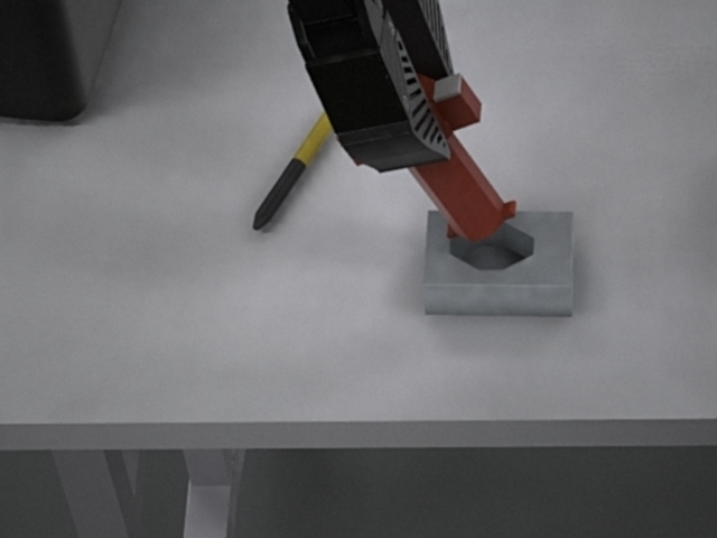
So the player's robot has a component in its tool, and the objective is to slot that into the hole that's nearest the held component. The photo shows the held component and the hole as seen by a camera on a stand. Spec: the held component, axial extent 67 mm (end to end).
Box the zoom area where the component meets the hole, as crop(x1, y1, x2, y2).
crop(390, 140, 570, 320)
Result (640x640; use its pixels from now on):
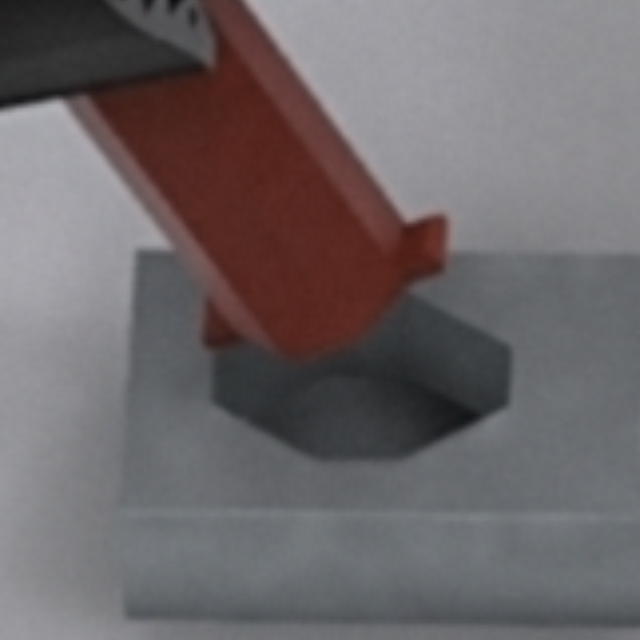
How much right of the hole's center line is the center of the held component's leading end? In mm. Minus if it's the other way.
-2.4
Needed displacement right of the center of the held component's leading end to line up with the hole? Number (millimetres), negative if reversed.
2.4
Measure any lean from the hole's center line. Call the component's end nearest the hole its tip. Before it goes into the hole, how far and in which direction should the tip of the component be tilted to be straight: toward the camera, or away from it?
9° away from the camera
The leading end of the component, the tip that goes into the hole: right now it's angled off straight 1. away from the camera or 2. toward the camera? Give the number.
2
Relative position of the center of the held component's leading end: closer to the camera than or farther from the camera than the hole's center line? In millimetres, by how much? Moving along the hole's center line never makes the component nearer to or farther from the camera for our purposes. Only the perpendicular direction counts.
2.6 mm farther
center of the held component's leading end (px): (334, 294)
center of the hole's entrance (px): (361, 375)
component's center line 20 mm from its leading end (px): (244, 172)
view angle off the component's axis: 53°
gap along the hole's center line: 10.9 mm
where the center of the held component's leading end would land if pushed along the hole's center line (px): (338, 357)
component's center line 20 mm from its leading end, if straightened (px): (327, 175)
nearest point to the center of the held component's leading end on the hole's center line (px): (357, 312)
